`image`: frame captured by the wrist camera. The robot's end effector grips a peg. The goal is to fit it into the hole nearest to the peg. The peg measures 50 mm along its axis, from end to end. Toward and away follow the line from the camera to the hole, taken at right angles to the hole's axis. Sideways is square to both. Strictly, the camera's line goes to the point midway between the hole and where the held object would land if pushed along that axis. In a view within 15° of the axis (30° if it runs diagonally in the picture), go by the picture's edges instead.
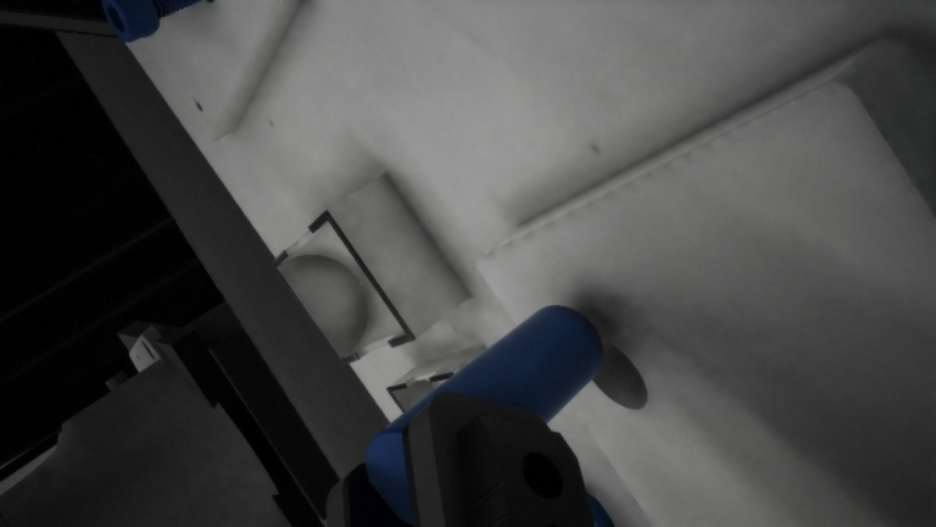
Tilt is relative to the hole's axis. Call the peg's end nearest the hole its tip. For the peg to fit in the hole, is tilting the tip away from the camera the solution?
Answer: No

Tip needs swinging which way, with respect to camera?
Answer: Toward the camera.

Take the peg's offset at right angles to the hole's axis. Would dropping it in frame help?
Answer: Yes

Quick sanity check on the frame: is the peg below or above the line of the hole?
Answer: Above

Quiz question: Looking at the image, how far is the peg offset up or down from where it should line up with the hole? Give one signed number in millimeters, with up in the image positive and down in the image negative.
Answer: +10 mm

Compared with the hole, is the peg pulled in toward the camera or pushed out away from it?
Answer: Pulled in

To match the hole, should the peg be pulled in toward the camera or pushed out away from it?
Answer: Pushed out
